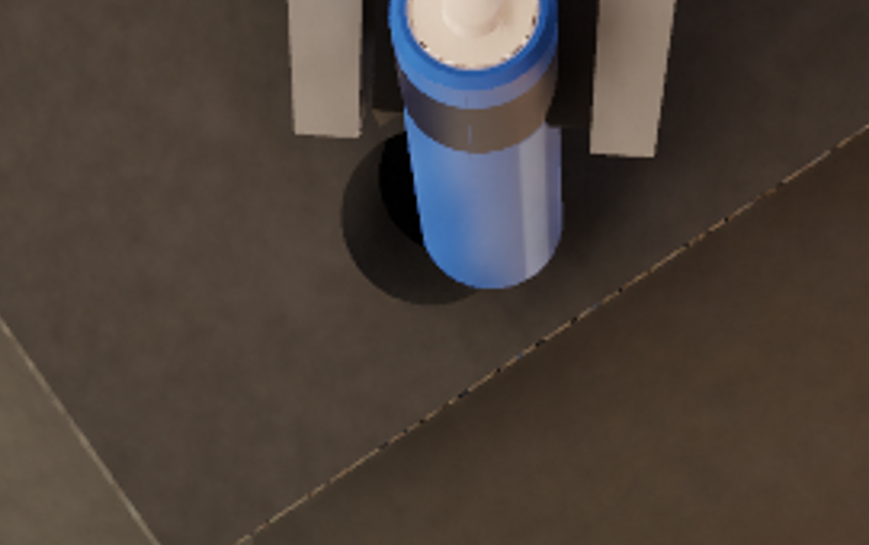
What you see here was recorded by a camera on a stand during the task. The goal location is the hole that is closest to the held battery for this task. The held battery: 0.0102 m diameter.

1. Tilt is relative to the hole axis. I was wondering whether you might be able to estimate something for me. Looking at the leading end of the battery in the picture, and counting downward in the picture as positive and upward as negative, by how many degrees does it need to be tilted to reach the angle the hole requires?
-25.9°
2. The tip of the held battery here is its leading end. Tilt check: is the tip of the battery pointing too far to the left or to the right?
left
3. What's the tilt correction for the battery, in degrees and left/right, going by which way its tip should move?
2.3° right
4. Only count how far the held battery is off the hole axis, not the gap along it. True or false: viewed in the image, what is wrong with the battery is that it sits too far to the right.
True
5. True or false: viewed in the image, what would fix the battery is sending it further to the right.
False
